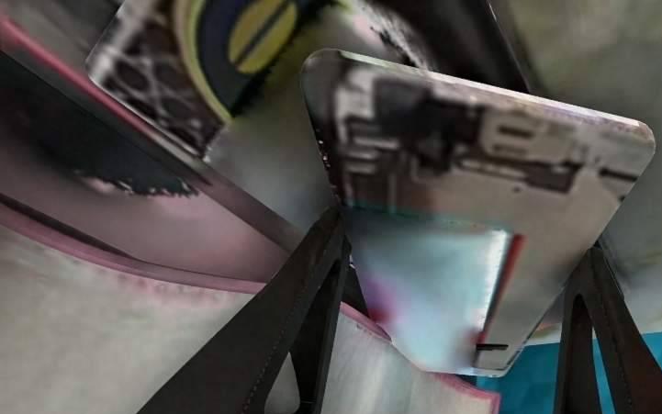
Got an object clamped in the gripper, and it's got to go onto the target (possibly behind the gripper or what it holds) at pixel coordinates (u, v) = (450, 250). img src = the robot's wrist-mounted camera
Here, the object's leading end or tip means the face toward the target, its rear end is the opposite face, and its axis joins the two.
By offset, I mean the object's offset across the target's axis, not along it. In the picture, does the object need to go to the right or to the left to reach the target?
It needs to go to the left.

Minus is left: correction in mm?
-1.9 mm

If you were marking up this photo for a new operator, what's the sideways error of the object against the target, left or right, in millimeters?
Right, 1.9 mm

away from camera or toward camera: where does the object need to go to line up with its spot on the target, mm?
toward camera, 7.8 mm

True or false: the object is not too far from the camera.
False

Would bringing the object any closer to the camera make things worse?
No

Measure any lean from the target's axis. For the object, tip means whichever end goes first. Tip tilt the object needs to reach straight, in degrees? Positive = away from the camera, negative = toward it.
-4°

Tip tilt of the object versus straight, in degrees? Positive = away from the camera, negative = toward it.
+4°

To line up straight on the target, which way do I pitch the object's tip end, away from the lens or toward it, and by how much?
Toward the lens, 4°
